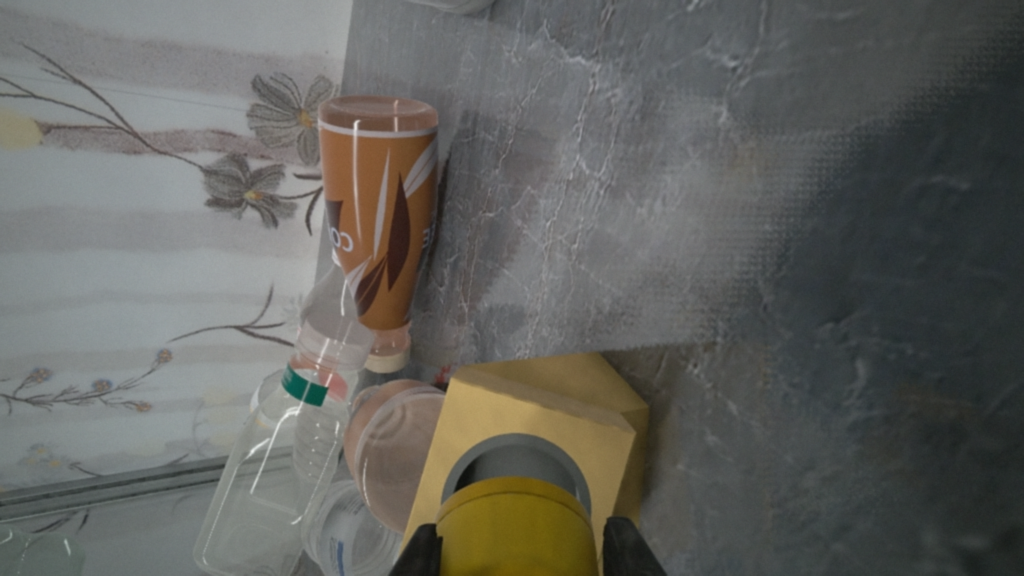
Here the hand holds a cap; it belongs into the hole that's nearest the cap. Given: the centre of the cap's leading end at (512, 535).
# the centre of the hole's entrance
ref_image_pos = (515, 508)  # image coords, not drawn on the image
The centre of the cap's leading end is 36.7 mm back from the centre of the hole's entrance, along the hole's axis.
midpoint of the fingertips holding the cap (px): (514, 559)
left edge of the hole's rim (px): (451, 506)
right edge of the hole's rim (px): (580, 511)
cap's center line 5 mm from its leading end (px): (512, 558)
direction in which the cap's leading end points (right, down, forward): [0.00, -0.43, 0.90]
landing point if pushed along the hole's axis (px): (514, 470)
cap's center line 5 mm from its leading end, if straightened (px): (512, 547)
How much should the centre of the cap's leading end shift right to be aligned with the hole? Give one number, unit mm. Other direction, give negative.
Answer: 0.6
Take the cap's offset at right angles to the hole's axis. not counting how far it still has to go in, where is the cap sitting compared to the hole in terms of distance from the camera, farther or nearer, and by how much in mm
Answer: nearer, 9.7 mm
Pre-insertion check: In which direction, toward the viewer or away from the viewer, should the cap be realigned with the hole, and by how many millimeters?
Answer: Away from the viewer, 9.7 mm
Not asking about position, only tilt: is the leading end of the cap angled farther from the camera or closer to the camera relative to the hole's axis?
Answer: closer
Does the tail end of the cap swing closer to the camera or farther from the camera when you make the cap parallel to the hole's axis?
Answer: closer
